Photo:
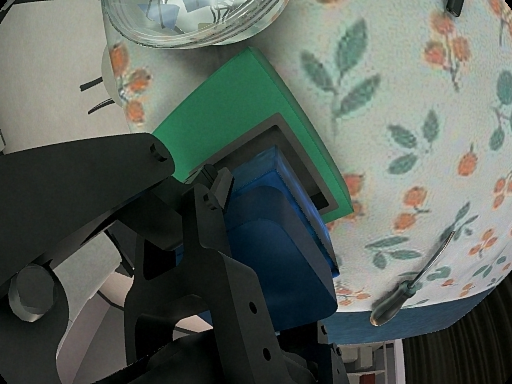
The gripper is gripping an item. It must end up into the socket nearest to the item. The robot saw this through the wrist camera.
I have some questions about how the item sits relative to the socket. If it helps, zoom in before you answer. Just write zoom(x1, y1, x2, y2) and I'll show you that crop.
zoom(130, 0, 410, 280)
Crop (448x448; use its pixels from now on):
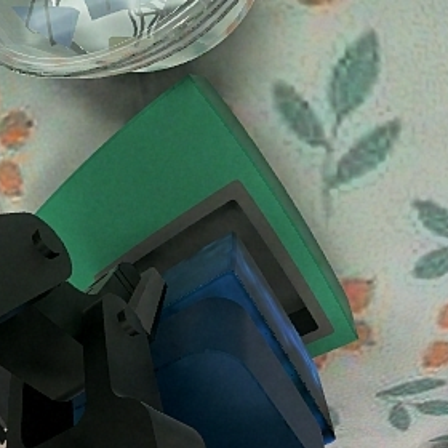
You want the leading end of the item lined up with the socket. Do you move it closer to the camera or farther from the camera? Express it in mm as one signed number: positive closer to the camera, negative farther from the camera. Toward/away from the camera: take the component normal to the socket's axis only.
+5.8
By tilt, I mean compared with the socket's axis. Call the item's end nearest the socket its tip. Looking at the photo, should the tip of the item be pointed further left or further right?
It should be pointed further right.
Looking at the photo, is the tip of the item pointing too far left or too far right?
It's pointing too far left.
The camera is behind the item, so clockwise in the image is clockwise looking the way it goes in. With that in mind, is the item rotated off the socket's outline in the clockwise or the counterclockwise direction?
It's rotated off in the clockwise direction.
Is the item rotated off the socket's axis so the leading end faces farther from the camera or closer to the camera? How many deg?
farther, 10.6°
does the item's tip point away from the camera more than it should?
yes
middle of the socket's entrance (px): [212, 304]
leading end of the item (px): [206, 343]
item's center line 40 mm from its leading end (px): [193, 419]
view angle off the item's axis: 32.5°
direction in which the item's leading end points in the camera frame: [0.10, -0.44, 0.89]
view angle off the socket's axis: 36.5°
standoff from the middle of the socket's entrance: 16.9 mm
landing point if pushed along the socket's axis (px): [213, 316]
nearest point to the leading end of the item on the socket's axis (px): [205, 331]
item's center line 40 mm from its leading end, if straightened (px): [183, 433]
